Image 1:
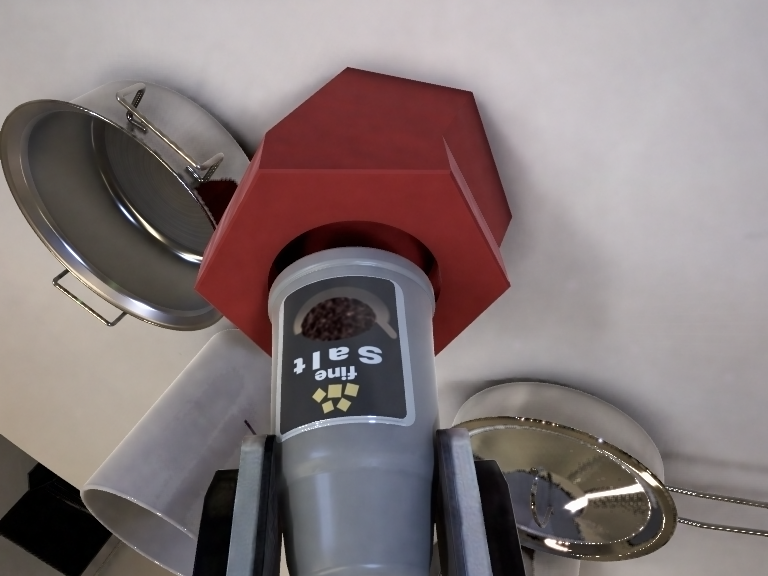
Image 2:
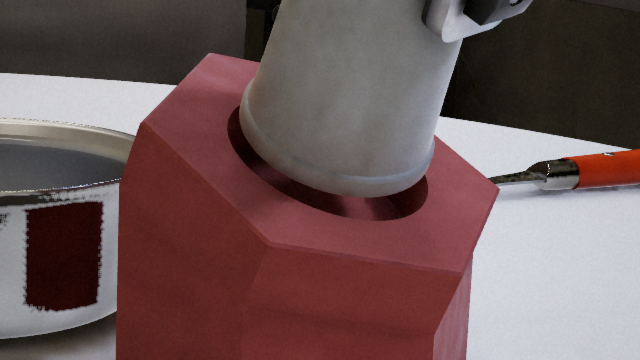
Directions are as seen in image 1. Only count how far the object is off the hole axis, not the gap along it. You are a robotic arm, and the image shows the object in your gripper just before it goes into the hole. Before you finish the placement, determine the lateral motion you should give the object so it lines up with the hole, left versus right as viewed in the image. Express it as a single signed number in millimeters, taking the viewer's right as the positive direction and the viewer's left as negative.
+1.0 mm
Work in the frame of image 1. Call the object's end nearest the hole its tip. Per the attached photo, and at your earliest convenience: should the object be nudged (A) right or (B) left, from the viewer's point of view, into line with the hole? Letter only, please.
A
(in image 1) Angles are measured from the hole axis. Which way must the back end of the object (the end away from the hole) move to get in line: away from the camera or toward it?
Toward it
